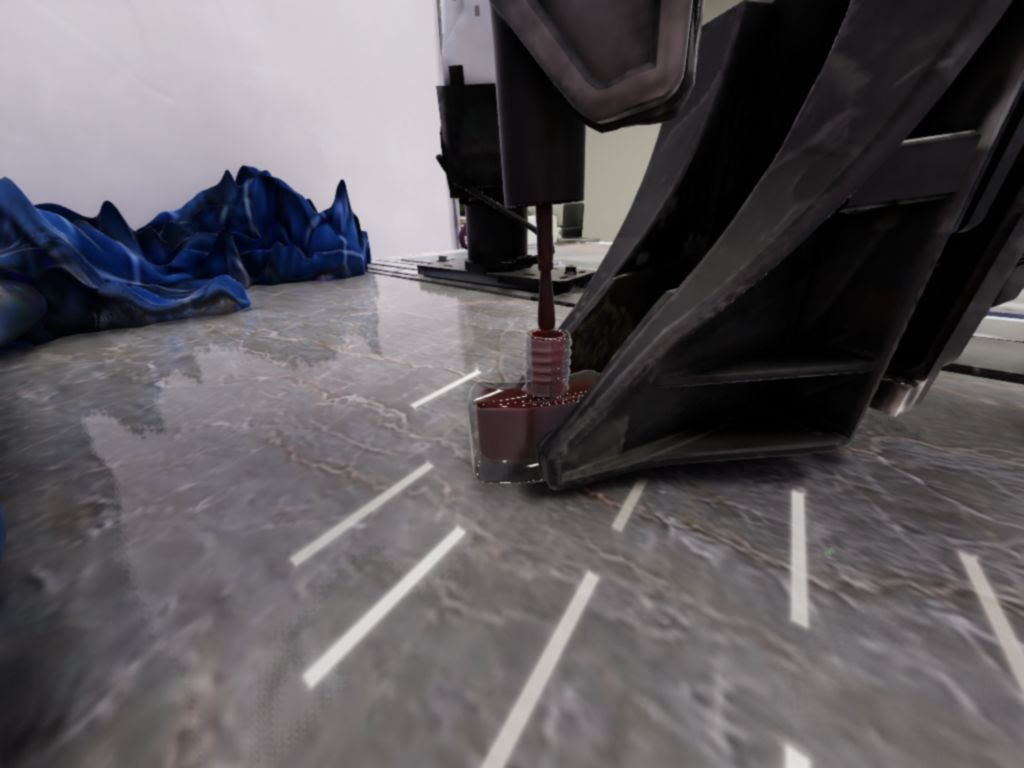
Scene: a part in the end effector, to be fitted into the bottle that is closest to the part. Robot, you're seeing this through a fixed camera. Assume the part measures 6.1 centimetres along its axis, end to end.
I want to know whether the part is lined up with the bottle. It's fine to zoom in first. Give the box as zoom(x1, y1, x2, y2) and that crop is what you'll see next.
zoom(420, 150, 640, 370)
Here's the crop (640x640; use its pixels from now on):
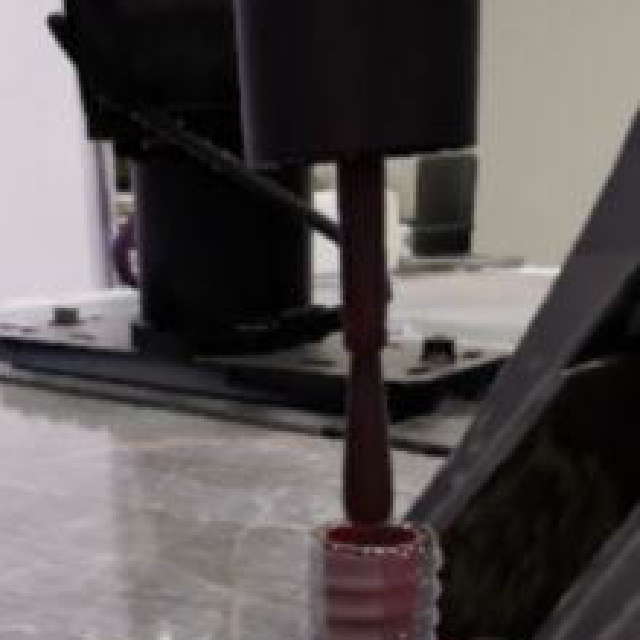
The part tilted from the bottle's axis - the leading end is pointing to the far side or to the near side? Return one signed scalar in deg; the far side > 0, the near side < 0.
-0.2
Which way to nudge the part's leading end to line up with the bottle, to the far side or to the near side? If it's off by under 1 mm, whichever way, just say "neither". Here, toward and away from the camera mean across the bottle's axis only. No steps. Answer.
Far side
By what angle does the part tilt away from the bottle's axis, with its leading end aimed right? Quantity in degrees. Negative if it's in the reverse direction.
3.5
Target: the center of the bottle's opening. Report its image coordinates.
(372, 534)
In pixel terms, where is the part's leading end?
(368, 522)
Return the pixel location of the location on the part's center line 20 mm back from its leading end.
(361, 239)
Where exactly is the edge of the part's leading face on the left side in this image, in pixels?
(343, 523)
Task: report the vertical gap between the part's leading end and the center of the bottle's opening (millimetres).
2.6 mm
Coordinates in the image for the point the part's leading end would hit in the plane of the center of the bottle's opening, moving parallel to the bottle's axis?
(367, 553)
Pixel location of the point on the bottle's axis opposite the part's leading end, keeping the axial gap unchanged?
(373, 504)
